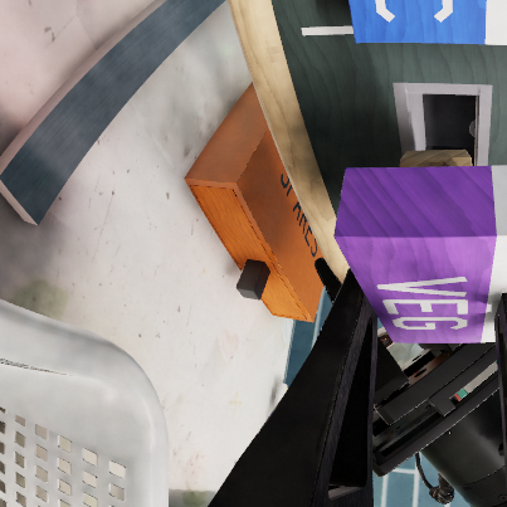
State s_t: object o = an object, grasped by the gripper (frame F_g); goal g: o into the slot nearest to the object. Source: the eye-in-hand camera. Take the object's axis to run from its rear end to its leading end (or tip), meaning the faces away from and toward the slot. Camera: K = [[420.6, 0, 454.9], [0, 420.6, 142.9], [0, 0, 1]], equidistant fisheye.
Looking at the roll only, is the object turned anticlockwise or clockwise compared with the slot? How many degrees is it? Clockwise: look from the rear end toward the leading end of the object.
0°
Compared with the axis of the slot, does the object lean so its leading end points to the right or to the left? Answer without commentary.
Left
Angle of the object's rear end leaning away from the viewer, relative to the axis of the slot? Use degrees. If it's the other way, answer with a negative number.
5
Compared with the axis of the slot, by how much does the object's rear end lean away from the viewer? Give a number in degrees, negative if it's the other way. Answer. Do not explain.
5
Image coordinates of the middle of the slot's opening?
(444, 147)
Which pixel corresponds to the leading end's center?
(439, 190)
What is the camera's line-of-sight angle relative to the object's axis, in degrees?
55°
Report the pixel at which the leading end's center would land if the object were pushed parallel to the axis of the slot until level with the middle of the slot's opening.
(444, 152)
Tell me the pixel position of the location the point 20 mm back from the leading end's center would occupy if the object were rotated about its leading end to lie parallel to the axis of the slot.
(432, 248)
